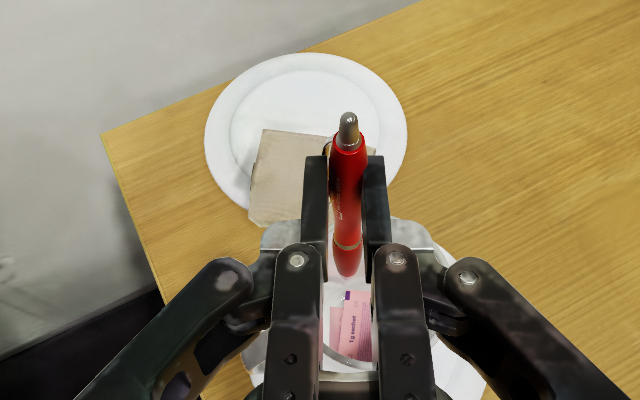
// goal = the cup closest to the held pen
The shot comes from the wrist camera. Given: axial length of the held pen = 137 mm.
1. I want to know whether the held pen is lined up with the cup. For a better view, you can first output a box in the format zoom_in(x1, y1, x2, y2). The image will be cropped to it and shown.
zoom_in(190, 30, 560, 400)
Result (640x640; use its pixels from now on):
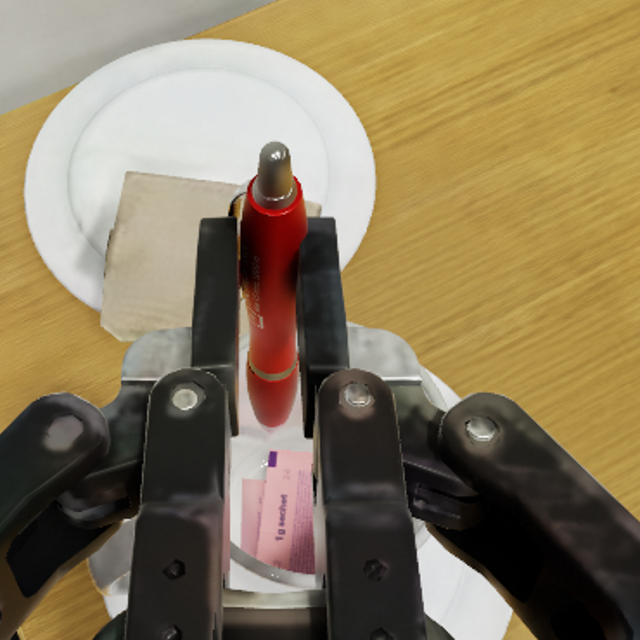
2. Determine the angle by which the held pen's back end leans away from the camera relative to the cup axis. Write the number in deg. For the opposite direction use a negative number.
1
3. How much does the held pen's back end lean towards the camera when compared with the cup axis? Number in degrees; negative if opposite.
-1
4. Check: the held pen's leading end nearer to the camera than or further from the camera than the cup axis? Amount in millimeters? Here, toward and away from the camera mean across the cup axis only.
Nearer, 5.3 mm
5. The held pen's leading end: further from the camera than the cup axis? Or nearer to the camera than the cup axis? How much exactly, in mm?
Nearer, 5.3 mm
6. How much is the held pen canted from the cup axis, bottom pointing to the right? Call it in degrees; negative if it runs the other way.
1
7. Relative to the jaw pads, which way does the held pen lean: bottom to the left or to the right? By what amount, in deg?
0°
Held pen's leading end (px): (271, 427)
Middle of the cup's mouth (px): (316, 442)
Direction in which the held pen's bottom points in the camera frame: [0.04, 0.46, 0.89]
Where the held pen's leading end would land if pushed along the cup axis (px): (271, 452)
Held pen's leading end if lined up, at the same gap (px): (320, 415)
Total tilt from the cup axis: 1°
